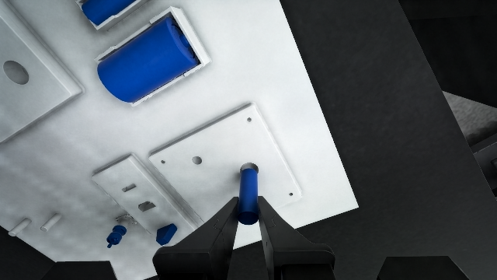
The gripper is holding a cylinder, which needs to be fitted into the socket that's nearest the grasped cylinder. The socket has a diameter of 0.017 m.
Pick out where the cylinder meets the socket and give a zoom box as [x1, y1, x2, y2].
[190, 140, 290, 240]
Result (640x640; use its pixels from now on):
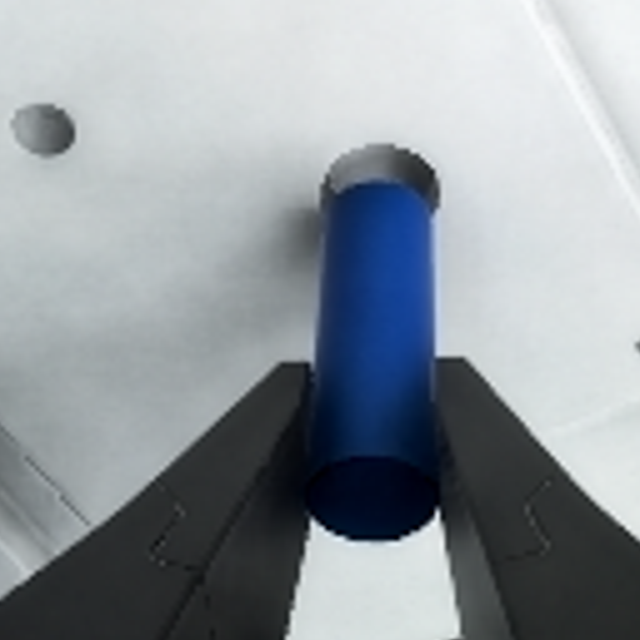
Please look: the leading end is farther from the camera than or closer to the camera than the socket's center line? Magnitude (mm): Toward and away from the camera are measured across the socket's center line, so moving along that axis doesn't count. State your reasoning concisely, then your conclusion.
Leading end at [378, 219], socket at [380, 194]
Gap along the axis ≈ 1.1 mm
Pushed straight in, it lands at [378, 215]
Its miss has a component of 20.6 px farther from the camera
Scale that way ≈ 5.5 px/mm
Offset = 20.6 / 5.5 = 3.7 mm
So: farther, 3.7 mm
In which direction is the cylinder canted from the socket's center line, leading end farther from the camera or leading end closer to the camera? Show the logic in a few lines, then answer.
If it were straight, the cylinder would be seen about 37° from end-on
It's seen about 42° from end-on
Its tail end leans 42 - 37 = 5° farther from the camera, so its leading end points closer to the camera
So: closer
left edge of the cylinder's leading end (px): [324, 218]
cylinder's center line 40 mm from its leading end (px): [373, 440]
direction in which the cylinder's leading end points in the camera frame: [0.02, -0.54, 0.84]
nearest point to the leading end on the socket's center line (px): [380, 198]
